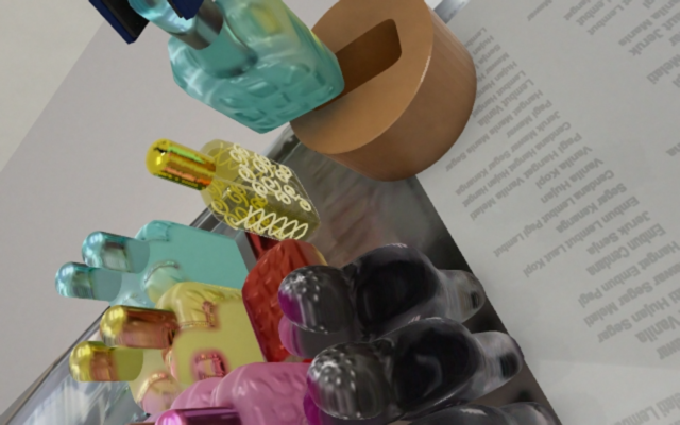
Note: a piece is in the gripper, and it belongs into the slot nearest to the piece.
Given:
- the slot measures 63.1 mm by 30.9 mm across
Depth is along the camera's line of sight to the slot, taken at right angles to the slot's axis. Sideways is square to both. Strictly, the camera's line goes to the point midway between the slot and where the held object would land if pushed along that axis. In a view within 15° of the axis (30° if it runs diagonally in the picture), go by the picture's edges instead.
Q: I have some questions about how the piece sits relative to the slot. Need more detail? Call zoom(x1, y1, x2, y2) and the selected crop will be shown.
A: zoom(110, 0, 510, 400)
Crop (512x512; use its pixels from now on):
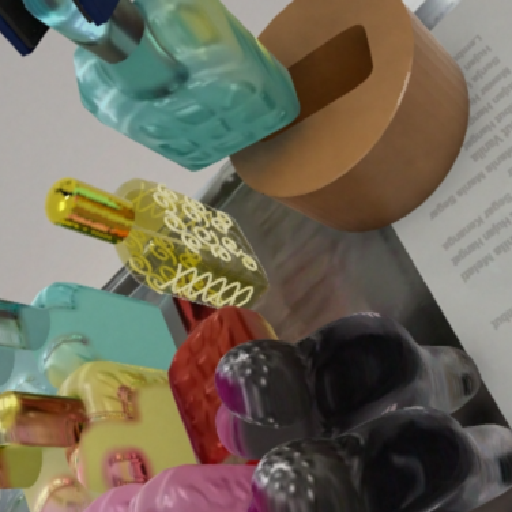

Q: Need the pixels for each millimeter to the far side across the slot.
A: 1.5

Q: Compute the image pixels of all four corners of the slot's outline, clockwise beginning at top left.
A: (250, 92), (362, 17), (375, 76), (257, 147)

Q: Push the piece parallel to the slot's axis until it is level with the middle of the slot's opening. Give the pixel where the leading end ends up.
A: (253, 131)

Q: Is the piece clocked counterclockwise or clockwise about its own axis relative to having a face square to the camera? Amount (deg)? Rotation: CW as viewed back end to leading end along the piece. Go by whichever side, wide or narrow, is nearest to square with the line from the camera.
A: Clockwise, 32°

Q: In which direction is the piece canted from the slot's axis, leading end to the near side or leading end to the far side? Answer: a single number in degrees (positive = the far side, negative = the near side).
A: 13

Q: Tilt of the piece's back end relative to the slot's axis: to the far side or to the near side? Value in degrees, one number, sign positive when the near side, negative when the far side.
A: 13

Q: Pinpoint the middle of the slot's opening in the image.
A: (308, 85)

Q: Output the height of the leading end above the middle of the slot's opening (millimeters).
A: 9.6 mm

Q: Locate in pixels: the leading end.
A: (238, 122)

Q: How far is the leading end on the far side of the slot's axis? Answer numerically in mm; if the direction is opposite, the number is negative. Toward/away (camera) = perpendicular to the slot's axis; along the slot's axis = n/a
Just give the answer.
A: 14.6

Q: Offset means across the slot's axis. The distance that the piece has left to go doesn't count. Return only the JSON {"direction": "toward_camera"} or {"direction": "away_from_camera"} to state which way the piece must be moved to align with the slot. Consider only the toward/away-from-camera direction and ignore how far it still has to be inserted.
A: {"direction": "toward_camera"}

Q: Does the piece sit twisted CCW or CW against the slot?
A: It sits twisted 4° CCW.

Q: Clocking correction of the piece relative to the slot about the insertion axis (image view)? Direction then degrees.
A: CW 4 deg

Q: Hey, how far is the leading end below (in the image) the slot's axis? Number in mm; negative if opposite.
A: 30.0

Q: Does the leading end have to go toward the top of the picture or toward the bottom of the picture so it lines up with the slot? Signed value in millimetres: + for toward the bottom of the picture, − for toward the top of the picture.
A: -30.0

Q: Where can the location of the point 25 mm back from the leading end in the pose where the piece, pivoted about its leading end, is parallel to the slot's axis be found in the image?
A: (197, 97)
